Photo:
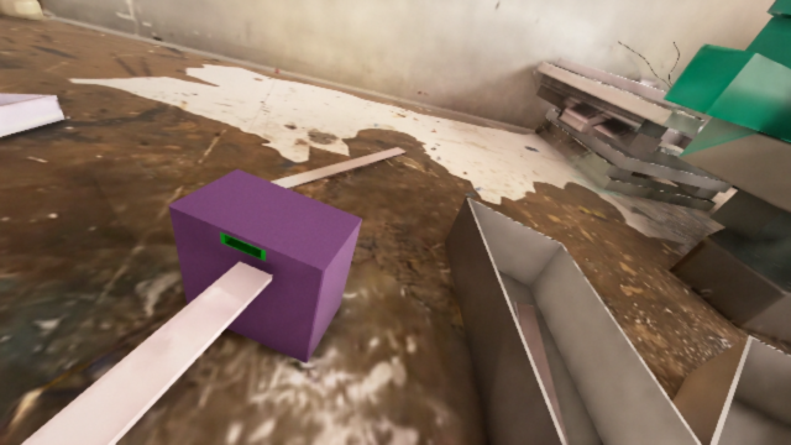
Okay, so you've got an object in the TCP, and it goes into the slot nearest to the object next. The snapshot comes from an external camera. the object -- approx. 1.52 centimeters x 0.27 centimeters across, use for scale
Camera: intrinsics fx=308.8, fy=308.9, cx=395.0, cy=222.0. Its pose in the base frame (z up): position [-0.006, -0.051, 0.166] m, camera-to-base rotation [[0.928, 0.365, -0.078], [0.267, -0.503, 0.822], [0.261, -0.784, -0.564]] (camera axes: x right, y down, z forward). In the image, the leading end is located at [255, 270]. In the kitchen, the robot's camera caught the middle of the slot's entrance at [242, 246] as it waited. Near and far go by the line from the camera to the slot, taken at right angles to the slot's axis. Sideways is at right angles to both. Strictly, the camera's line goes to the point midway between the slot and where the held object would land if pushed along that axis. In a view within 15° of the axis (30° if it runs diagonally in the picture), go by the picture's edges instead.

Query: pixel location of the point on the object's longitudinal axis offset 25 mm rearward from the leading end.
[210, 313]

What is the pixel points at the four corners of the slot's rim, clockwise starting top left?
[224, 234], [261, 250], [261, 258], [225, 243]

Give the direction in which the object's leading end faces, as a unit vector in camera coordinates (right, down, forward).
[0.25, -0.46, 0.85]

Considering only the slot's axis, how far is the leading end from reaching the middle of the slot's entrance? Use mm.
5.2 mm

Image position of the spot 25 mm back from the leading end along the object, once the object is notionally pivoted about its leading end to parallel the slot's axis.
[210, 315]

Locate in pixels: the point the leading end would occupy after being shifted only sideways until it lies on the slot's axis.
[234, 253]

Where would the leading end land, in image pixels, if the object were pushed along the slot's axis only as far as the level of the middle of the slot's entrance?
[263, 263]

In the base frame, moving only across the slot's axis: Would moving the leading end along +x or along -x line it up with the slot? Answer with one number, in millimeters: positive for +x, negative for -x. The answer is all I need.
-9.8

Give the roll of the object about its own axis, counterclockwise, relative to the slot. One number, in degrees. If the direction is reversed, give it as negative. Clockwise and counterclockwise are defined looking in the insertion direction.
0

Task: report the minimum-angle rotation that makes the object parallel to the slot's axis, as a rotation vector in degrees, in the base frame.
[3, 0, 0]

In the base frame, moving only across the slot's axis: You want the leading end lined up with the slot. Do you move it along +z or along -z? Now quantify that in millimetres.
4.6 mm +z

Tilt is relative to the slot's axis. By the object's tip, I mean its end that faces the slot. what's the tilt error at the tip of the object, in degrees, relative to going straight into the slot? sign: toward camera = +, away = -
-2°

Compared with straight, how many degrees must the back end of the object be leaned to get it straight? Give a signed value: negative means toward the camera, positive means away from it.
+2°

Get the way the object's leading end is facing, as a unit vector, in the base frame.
[0.00, 1.00, -0.05]

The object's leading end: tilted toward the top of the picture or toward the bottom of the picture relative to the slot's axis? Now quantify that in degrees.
1 degree down

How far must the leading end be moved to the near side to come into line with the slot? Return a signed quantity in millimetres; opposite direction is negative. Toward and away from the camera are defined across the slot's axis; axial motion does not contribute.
-1.2

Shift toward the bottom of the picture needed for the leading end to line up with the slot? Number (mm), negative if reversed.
-10.8

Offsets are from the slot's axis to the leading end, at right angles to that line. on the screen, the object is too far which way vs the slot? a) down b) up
a
